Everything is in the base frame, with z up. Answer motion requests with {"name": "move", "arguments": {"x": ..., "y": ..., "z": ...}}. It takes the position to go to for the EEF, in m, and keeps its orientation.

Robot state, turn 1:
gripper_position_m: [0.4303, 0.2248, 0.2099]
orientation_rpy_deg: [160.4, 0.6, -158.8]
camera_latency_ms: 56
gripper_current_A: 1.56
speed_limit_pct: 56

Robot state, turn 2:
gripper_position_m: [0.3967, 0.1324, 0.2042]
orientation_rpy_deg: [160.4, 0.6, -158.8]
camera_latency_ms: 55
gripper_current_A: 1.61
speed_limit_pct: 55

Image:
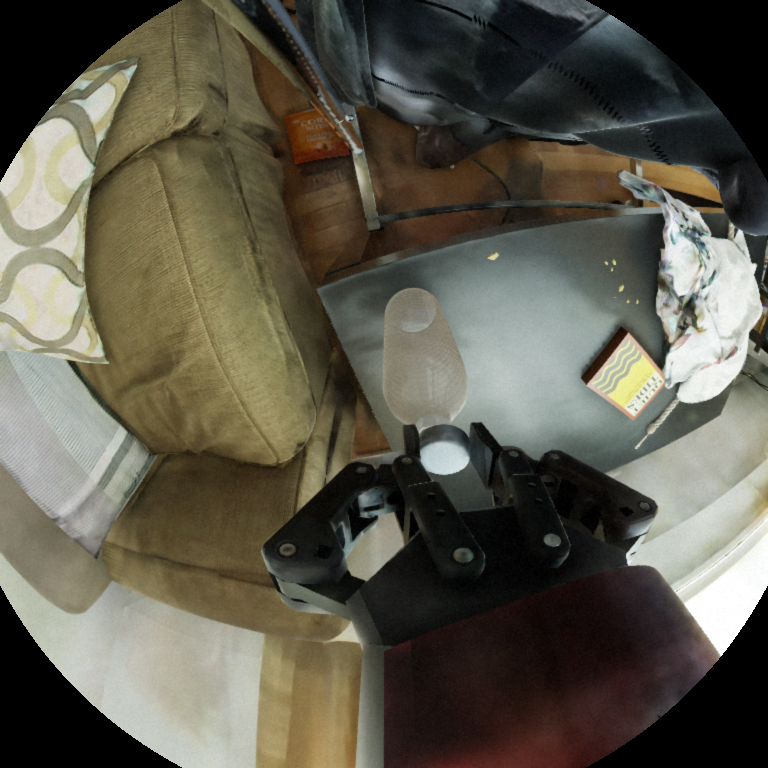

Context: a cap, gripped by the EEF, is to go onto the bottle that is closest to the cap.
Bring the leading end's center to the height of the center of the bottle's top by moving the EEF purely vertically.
{"name": "move", "arguments": {"x": 0.3967, "y": 0.1324, "z": 0.1993}}
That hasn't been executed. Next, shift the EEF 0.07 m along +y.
{"name": "move", "arguments": {"x": 0.3967, "y": 0.2024, "z": 0.2042}}
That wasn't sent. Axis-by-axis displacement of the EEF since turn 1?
[-0.0336, -0.0924, -0.0057]
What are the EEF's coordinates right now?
[0.3967, 0.1324, 0.2042]
